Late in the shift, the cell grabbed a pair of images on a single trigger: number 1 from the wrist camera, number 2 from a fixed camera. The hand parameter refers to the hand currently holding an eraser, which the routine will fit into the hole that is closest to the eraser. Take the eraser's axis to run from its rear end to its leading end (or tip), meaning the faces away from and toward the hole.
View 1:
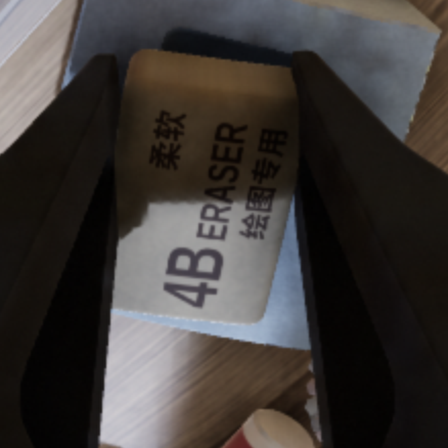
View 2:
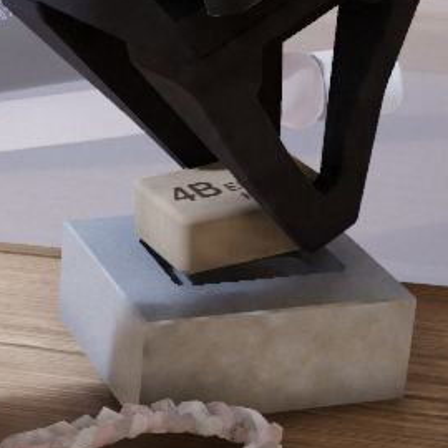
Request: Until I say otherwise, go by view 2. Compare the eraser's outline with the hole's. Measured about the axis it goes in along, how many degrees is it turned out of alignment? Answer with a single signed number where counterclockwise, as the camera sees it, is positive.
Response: +6 degrees

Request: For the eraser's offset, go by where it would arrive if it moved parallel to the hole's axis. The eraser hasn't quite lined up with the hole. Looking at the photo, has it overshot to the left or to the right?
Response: It has overshot to the left.

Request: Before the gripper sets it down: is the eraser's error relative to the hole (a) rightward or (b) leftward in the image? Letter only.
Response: b

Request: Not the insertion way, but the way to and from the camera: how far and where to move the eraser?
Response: 2.1 mm closer to the camera

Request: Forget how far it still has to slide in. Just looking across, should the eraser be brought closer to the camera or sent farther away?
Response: closer

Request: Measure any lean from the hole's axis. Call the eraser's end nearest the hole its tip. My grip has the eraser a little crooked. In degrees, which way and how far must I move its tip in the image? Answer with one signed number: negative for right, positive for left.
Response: 4°

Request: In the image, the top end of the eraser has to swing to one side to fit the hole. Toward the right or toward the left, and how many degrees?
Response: Toward the right, 4°

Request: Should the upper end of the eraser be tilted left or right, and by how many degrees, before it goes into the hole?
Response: Right, 4 degrees

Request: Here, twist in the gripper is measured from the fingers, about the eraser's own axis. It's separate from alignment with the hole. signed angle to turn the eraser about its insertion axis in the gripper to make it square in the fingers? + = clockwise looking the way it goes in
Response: -10°

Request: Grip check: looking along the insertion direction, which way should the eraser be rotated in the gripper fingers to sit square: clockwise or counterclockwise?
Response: Counterclockwise

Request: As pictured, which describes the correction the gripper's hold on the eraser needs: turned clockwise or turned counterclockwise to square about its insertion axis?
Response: It needs to be turned counterclockwise.

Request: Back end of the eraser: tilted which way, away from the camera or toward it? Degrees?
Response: Toward the camera, 2°

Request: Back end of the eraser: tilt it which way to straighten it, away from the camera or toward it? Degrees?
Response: Away from the camera, 2°
